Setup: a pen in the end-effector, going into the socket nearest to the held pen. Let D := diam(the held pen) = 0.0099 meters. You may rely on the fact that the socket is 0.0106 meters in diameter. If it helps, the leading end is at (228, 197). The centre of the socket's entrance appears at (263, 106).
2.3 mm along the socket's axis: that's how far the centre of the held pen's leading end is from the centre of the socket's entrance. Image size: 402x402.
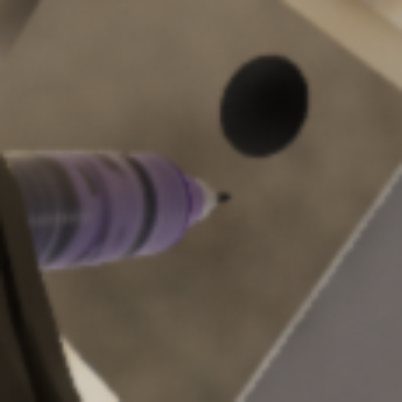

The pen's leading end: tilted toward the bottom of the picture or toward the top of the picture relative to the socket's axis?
Up
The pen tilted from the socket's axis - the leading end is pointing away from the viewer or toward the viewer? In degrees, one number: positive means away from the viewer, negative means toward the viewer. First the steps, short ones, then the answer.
Leading end at (228, 197)
30 mm back along its center line: (55, 210)
If it were straight, that would be at (28, 140)
The difference has a component of 41.3 px toward the viewer
At about 8.68 px/mm, that's 41.3 / 8.68 = 4.8 mm
Its back end leans asin(4.8 / 30) = 9° that way, so its leading end points away from the viewer
So: 9
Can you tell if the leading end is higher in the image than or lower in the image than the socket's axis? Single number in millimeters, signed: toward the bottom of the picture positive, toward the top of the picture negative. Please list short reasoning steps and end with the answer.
Leading end at (228, 197), socket at (263, 106)
Gap along the axis ≈ 2.3 mm
Pushed straight in, it lands at (241, 201)
Its miss has a component of 97.1 px toward the bottom of the picture
Scale that way ≈ 10.01 px/mm
Offset = 97.1 / 10.01 = 9.7 mm
So: 9.7
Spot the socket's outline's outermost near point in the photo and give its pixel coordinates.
(305, 118)
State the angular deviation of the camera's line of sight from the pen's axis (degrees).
29 degrees
